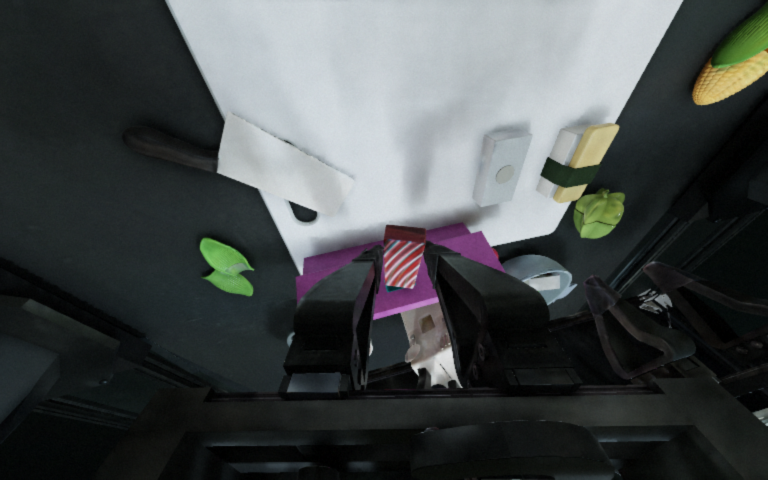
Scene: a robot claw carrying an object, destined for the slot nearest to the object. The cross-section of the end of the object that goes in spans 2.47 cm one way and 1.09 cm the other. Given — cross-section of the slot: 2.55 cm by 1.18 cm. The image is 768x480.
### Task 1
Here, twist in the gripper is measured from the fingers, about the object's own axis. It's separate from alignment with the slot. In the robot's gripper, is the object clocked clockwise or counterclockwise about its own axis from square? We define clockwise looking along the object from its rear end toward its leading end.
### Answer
Clockwise

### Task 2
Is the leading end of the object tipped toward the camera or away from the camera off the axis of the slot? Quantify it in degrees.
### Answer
Toward, 1°

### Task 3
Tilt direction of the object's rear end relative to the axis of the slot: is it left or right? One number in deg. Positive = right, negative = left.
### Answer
1

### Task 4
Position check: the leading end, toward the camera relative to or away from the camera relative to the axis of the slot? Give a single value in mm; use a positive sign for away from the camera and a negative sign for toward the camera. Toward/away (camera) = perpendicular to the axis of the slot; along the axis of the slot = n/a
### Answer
-5

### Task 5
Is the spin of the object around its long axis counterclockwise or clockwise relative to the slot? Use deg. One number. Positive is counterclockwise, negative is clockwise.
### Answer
-22

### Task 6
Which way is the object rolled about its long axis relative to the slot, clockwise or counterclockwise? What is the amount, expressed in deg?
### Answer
Clockwise, 22°

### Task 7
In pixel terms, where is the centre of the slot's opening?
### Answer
x=399, y=282

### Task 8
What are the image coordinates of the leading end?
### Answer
x=399, y=281

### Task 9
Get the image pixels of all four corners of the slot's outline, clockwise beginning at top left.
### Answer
x=385, y=280, x=410, y=273, x=414, y=284, x=388, y=291

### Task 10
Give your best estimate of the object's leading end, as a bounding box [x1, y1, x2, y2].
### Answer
[384, 273, 414, 288]

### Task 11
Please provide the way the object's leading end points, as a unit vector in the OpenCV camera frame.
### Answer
[0.01, 0.53, 0.85]

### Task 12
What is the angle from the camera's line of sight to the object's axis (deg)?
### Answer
22°

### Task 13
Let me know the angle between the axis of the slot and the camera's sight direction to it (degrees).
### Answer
21°

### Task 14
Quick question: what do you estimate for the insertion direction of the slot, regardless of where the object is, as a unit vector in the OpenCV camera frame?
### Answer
[0.04, 0.52, 0.85]

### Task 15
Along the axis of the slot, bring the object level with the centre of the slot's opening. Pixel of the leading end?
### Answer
x=399, y=287

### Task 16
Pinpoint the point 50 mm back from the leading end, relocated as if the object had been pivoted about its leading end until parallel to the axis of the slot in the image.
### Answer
x=401, y=254

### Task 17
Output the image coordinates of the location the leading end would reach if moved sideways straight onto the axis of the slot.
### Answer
x=400, y=275
